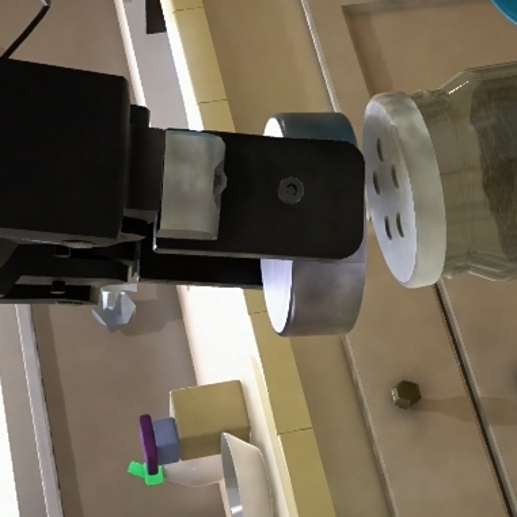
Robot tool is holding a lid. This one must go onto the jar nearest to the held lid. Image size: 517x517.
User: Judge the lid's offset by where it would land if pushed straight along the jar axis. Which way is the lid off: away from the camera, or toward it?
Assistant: away

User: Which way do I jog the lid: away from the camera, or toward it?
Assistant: toward

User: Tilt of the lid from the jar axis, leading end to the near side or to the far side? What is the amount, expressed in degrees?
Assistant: 0.4 degrees to the near side

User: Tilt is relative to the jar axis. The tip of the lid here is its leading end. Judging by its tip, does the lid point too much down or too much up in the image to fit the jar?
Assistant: down

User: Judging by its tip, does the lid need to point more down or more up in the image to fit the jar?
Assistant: up

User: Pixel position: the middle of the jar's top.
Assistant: (387, 192)

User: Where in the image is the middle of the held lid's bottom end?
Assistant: (343, 223)

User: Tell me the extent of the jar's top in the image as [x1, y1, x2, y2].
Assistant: [360, 95, 418, 289]

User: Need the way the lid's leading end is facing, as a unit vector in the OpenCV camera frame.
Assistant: [0.97, -0.03, 0.22]

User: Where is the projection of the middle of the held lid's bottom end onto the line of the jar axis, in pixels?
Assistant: (349, 199)

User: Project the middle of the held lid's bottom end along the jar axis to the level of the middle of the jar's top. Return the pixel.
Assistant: (380, 216)

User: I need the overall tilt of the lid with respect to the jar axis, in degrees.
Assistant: 8.5
